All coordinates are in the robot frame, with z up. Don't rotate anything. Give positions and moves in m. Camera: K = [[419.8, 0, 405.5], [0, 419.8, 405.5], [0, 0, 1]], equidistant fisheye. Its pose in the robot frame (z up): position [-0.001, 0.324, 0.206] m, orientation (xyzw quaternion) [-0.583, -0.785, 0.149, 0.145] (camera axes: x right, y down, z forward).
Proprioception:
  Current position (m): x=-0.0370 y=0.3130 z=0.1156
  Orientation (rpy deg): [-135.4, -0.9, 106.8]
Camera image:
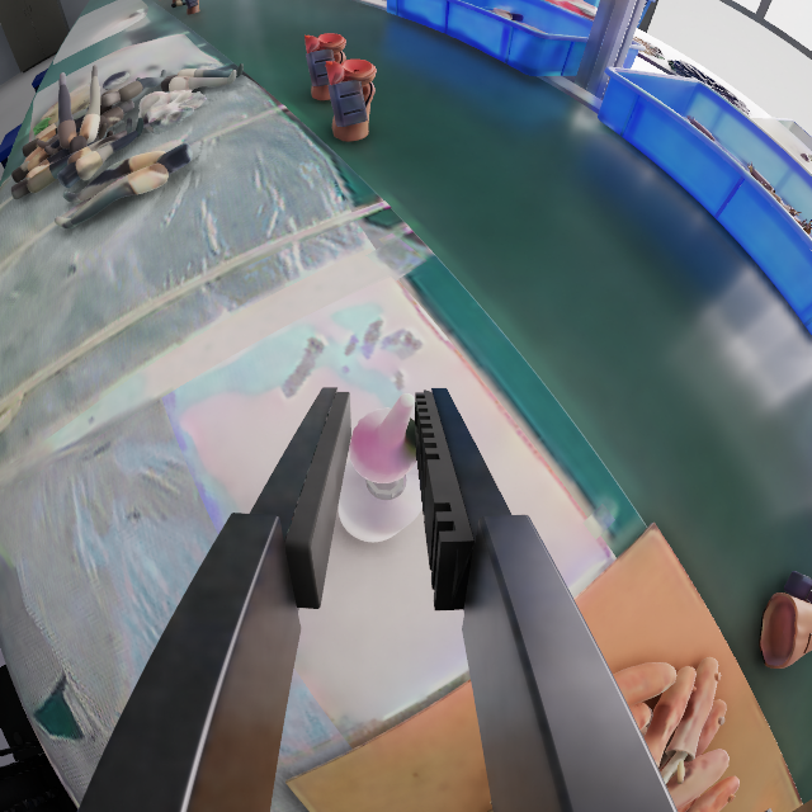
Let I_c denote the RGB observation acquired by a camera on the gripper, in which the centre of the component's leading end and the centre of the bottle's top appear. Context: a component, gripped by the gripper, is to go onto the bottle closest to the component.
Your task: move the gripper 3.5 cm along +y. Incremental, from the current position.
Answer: x=0.0000 y=0.0350 z=0.0000
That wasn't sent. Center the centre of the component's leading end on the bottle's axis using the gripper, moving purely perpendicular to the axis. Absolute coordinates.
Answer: x=-0.0397 y=0.3135 z=0.1156
